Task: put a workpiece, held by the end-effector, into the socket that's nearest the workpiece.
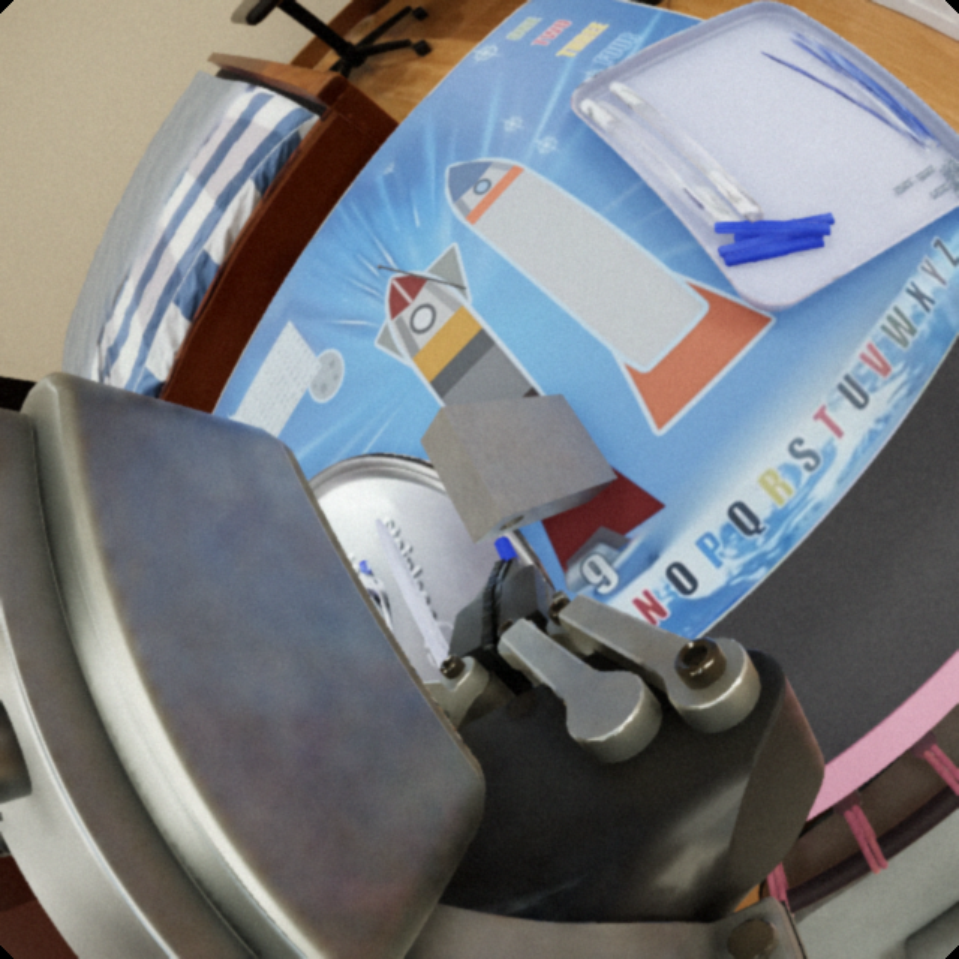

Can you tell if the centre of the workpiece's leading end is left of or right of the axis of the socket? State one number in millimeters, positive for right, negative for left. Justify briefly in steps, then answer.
Leading end at (500, 539), socket at (511, 523)
Gap along the axis ≈ 3.7 mm
Pushed straight in, it lands at (495, 530)
Its miss has a component of 18.0 px left
Scale that way ≈ 2.69 px/mm
Offset = 18.0 / 2.69 = 6.7 mm
Answer: -6.7

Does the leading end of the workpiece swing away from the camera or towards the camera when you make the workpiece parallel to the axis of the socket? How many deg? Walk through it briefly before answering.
If it were straight, the workpiece would be seen about 79° from end-on
It's seen about 66° from end-on
Its tail end leans 79 - 66 = 13° towards the camera, so its leading end points away from the camera
Answer: 13 degrees towards
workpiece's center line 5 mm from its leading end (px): (505, 550)
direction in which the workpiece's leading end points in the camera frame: [-0.38, -0.75, 0.53]
